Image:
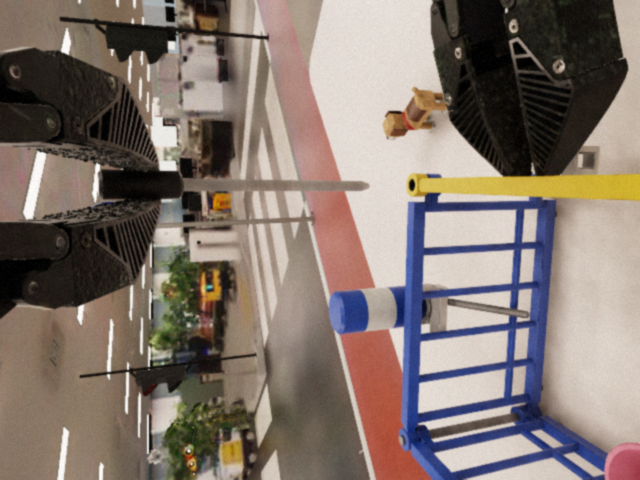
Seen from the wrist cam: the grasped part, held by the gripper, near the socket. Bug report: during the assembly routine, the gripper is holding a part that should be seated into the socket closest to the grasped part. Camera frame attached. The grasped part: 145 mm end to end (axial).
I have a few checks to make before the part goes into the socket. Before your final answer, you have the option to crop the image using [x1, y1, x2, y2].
[300, 100, 460, 260]
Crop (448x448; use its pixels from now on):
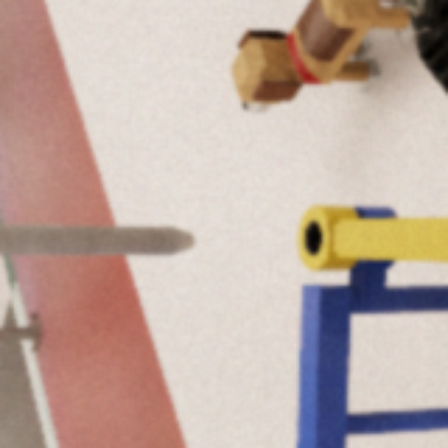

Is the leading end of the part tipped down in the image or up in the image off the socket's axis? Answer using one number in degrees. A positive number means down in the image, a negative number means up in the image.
1

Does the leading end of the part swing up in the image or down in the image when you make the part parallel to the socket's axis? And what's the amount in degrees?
1° up

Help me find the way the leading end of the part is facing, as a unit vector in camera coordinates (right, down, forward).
[0.86, -0.06, 0.51]

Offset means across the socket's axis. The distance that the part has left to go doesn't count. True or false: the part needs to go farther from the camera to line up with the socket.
False

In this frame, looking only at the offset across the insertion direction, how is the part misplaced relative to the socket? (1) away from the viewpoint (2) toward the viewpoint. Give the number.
1

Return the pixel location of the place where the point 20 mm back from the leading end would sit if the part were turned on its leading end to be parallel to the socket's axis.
[102, 241]

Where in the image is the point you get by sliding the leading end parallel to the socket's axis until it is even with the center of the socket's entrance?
[292, 240]

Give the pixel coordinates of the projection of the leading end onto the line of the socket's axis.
[207, 238]

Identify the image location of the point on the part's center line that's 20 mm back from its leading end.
[112, 240]

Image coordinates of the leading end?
[190, 241]

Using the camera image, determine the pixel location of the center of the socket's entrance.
[312, 238]

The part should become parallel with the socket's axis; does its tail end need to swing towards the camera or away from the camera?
Away

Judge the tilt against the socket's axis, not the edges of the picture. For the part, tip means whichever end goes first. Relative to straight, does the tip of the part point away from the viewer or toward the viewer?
away

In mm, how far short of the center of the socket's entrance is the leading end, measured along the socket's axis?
24.7 mm

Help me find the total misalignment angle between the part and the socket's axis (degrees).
13
